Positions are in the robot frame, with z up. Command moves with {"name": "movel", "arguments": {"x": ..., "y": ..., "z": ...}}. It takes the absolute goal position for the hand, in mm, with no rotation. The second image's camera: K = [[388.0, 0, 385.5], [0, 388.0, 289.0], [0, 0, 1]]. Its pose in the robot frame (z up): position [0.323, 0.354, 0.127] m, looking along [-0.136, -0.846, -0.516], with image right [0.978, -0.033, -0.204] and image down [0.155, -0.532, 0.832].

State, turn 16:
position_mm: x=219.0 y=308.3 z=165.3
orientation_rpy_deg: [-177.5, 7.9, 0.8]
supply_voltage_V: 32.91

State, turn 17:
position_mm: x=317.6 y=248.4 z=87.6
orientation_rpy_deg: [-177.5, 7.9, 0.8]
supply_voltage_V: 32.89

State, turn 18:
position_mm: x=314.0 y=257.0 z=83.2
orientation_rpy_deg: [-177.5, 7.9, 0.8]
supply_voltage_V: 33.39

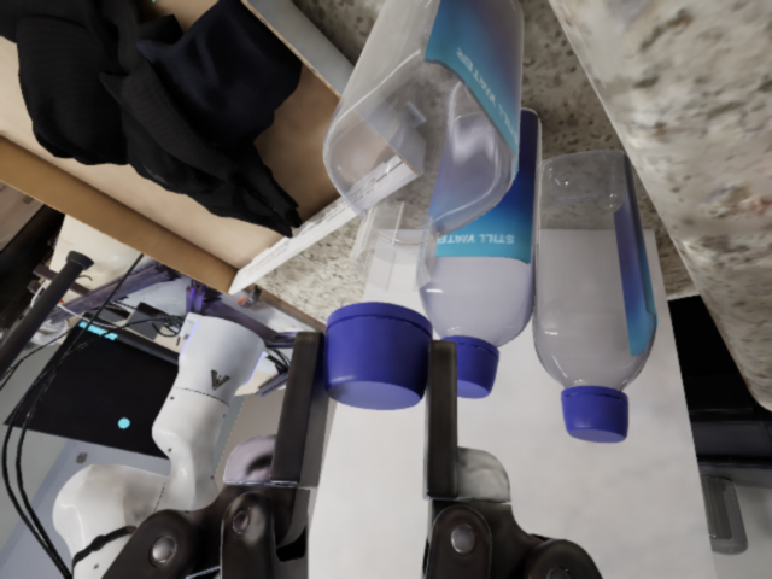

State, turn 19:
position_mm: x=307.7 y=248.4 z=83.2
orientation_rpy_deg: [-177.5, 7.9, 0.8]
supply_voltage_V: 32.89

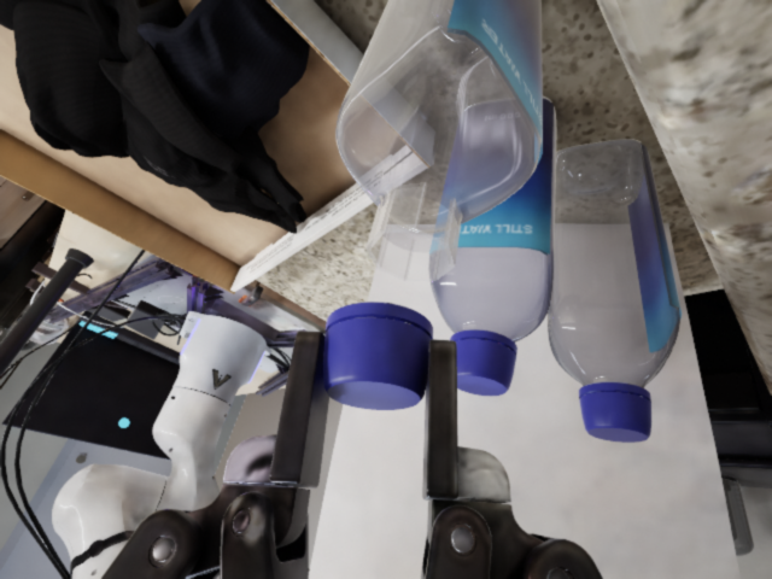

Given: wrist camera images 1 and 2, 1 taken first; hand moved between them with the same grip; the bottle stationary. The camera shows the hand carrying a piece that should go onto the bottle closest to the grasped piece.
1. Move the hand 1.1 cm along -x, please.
{"name": "movel", "arguments": {"x": 296.7, "y": 248.4, "z": 83.2}}
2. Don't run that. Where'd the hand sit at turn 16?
x=219.0 y=308.3 z=165.3
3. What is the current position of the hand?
x=307.7 y=248.4 z=83.2
